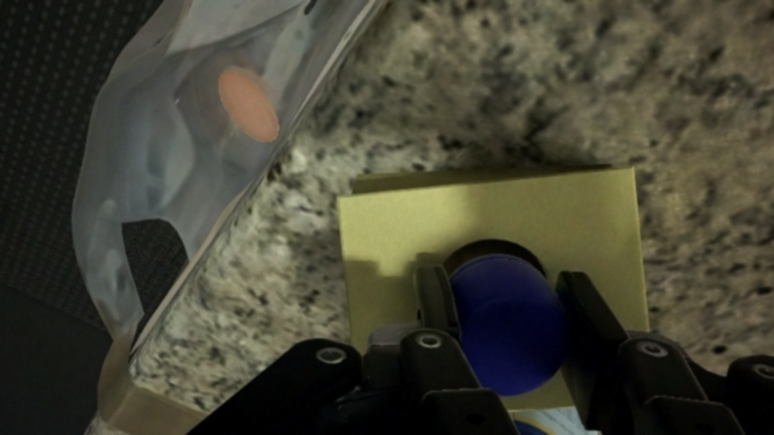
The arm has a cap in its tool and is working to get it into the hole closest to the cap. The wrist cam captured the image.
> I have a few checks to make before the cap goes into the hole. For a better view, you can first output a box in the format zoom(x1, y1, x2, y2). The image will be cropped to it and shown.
zoom(390, 220, 600, 430)
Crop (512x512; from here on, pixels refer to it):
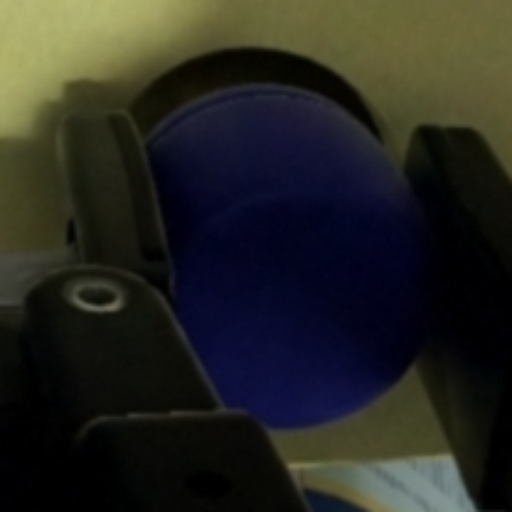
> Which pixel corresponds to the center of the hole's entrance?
(250, 199)
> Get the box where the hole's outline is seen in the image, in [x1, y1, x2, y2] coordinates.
[97, 47, 407, 351]
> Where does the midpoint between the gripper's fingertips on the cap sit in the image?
(259, 206)
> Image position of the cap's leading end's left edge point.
(115, 209)
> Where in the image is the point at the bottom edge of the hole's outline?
(250, 351)
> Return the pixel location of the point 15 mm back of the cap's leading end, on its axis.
(277, 269)
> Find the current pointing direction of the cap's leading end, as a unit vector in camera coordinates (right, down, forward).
[-0.02, -0.31, 0.95]
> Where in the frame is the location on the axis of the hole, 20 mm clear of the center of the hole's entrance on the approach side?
(260, 228)
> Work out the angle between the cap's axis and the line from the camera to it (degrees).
28°
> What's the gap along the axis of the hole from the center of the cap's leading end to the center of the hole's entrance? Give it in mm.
Hard to tell when looking along the axis: probably 0 to 11 mm. A look from the side would help.
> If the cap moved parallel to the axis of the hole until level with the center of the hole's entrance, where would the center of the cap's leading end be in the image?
(248, 198)
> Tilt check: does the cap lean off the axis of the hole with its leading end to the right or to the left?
Left
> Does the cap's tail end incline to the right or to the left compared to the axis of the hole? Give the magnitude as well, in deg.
Right, 7°
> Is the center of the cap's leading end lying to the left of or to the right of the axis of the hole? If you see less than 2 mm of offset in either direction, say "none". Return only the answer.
none
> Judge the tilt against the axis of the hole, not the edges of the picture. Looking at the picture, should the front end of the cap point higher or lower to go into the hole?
lower
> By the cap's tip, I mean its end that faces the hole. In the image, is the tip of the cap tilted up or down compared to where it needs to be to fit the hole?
up
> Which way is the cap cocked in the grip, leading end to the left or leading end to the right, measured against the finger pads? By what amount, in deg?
Left, 1°
